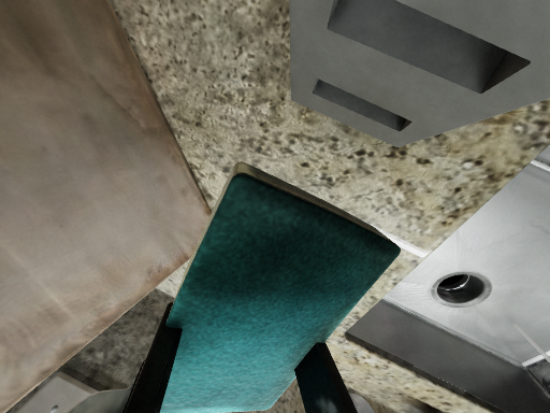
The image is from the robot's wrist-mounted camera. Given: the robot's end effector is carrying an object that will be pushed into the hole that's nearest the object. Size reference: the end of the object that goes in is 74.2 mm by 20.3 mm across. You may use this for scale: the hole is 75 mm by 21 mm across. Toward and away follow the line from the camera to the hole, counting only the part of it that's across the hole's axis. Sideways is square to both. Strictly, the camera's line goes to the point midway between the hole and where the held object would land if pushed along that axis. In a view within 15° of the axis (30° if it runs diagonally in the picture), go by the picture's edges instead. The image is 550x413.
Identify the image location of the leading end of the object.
(329, 206)
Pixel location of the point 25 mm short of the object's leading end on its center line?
(296, 258)
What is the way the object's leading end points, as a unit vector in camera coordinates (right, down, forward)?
[0.46, -0.84, -0.28]
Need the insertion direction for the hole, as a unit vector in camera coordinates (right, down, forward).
[0.41, -0.89, -0.17]
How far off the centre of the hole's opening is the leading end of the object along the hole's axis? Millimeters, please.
72.0 mm
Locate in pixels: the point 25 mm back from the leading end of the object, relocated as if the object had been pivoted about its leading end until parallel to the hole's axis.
(299, 264)
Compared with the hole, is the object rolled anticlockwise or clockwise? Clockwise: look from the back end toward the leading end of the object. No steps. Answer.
Clockwise
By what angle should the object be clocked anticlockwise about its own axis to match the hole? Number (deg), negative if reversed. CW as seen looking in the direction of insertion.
21
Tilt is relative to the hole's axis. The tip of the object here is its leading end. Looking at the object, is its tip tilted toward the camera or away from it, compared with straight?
toward
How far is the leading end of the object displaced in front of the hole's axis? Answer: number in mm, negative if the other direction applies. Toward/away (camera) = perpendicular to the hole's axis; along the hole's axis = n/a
18.6
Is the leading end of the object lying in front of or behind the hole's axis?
In front
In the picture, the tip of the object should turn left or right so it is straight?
left
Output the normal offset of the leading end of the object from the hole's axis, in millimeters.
18.7
